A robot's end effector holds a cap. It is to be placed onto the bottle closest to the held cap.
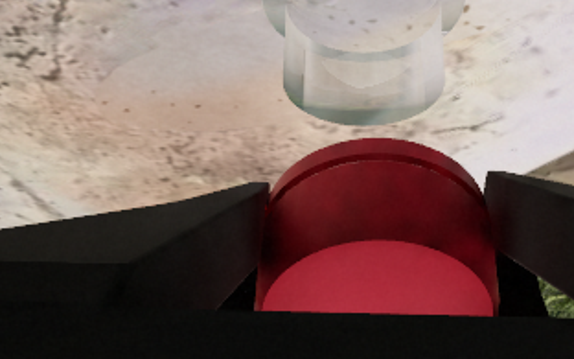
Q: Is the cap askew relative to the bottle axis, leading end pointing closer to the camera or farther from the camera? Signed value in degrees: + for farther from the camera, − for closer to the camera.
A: 20.4
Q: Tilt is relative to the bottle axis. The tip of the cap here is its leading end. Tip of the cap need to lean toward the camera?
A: Yes
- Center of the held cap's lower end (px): (376,224)
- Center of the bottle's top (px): (364,84)
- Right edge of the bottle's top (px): (445,83)
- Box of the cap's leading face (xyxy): [263, 136, 487, 298]
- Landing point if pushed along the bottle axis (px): (374,84)
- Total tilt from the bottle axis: 20.4 deg
